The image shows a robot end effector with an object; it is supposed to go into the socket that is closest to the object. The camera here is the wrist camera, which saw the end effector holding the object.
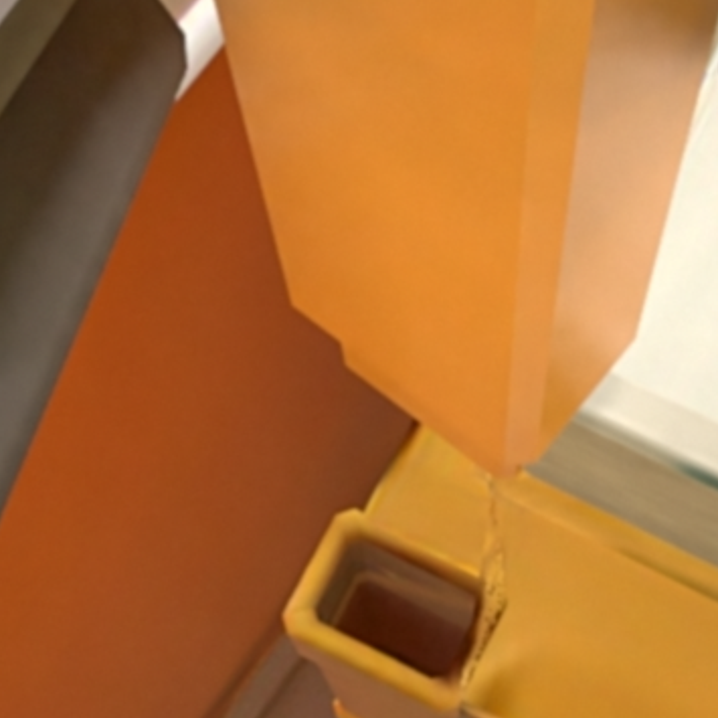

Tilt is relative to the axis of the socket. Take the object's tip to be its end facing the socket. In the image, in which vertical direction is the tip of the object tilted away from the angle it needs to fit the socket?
Down

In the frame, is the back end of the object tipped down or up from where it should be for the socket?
up

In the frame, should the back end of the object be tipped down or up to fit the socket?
down

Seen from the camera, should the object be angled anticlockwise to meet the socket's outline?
Yes

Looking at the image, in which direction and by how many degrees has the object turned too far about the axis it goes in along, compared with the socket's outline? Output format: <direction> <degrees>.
clockwise 12

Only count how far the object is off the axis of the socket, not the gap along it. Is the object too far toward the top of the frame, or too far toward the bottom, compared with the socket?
Too far toward the top

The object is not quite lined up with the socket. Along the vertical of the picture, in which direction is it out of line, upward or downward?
Upward

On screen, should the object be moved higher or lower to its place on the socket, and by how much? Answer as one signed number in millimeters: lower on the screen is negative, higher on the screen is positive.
-10 mm

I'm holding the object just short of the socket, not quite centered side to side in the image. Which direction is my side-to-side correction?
Leftward.

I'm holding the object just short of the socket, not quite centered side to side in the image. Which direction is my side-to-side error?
Rightward.

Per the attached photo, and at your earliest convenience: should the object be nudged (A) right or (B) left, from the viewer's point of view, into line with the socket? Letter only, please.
B
